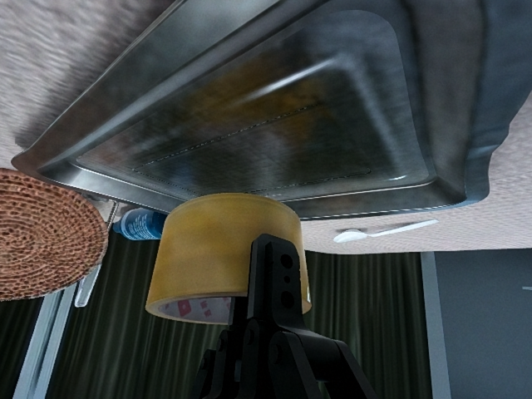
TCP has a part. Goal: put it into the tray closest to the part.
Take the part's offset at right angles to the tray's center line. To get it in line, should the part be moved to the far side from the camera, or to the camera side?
To the camera side, 18.8 mm.
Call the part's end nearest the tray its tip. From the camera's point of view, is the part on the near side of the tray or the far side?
The far side.
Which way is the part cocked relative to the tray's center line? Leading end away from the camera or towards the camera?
away
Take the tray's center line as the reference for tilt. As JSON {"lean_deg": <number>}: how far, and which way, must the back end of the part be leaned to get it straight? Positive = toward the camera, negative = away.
{"lean_deg": -19}
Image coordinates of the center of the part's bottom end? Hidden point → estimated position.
(233, 231)
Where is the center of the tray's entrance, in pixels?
(238, 189)
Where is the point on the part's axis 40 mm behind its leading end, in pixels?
(231, 291)
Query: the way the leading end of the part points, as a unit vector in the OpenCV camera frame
[-0.03, -0.82, 0.57]
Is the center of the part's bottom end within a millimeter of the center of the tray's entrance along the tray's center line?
no
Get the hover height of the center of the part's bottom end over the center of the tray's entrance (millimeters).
25.1 mm
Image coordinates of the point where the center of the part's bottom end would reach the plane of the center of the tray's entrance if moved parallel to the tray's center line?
(237, 197)
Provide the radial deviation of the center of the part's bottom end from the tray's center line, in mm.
18.8 mm
